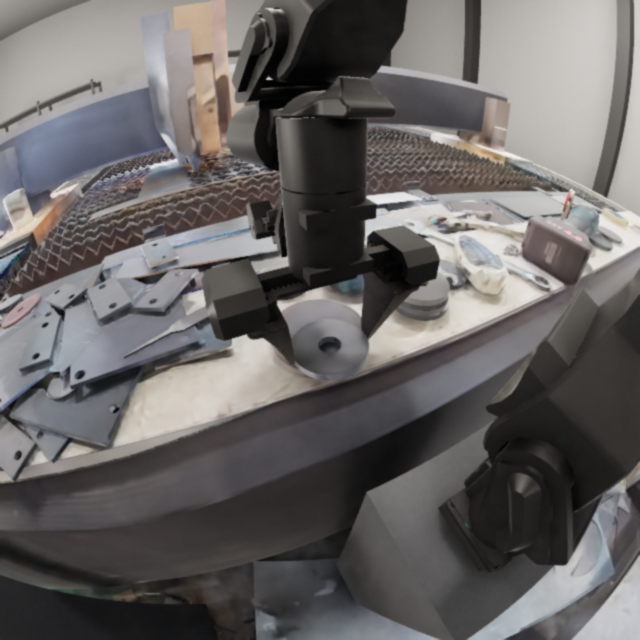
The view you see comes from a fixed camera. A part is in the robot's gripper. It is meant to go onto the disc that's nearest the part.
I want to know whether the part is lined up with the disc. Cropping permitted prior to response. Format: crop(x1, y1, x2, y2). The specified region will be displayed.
crop(170, 270, 410, 510)
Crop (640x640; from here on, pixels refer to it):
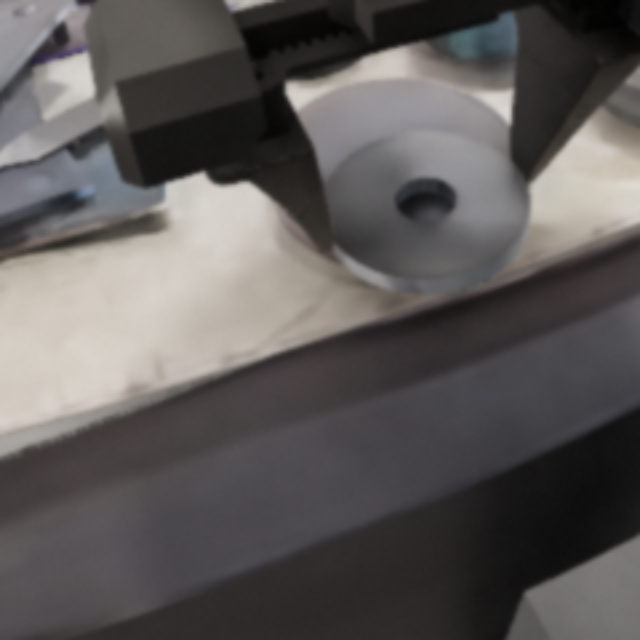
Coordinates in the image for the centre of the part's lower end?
(426, 213)
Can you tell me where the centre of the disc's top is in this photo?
(394, 156)
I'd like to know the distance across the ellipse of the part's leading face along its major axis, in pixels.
206 px
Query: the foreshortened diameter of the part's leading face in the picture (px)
149 px
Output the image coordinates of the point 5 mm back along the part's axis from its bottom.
(426, 204)
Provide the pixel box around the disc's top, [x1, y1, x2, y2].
[267, 78, 522, 253]
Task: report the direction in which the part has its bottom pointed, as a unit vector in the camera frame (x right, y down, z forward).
[0.03, 0.76, 0.65]
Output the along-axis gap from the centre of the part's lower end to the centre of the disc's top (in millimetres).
1.7 mm
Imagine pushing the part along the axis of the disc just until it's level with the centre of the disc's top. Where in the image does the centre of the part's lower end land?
(426, 217)
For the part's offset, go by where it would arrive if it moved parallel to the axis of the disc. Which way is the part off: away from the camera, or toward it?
toward
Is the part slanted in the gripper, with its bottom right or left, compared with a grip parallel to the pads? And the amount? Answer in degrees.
Unclear from this view: probably between 4 deg left and 27 deg right. A closer look or another angle would help.
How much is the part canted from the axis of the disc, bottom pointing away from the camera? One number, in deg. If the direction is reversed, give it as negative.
-1
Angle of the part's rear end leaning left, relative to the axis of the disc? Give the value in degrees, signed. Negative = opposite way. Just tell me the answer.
+1
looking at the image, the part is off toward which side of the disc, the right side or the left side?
the right side
